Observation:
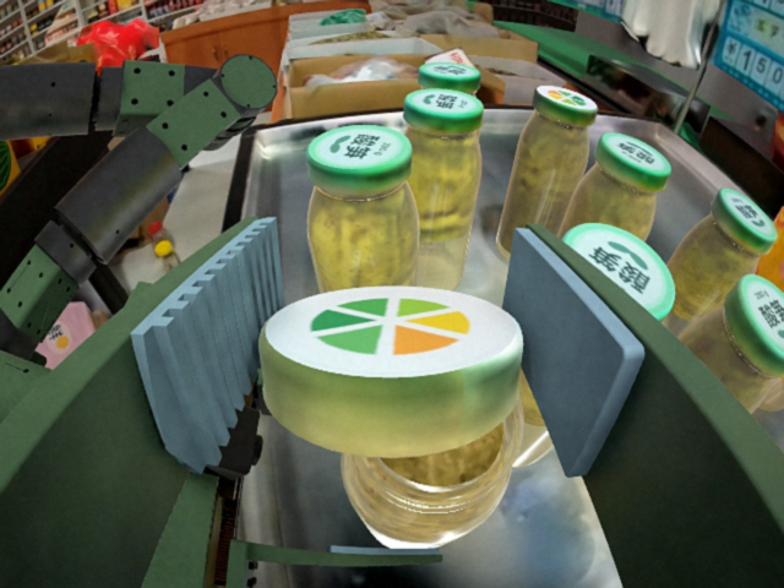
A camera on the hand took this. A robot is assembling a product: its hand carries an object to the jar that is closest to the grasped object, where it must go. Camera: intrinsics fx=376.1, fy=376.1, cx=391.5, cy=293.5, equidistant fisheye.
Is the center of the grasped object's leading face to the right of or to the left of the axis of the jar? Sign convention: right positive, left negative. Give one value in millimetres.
-12.3
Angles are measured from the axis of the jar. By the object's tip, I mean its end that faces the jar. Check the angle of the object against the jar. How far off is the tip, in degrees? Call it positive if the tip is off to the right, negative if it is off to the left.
+5°
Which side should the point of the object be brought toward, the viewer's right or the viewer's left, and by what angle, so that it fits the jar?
The viewer's left, 5°
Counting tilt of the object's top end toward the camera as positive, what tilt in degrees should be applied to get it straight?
33°
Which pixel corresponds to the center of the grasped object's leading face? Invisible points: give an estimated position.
(391, 376)
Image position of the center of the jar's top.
(440, 411)
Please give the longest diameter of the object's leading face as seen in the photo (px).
255 px
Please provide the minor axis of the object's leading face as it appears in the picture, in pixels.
129 px
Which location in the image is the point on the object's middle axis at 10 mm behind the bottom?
(390, 332)
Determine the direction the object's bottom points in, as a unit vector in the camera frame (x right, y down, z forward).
[0.01, 0.96, 0.28]
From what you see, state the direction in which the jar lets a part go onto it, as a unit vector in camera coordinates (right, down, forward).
[0.00, 0.65, 0.76]
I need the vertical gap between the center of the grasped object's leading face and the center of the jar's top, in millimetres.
18.7 mm
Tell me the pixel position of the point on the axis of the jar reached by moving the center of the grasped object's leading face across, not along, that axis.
(450, 376)
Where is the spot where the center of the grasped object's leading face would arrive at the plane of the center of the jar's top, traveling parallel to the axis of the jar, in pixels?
(391, 411)
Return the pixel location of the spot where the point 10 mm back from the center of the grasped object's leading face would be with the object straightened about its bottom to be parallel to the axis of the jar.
(390, 351)
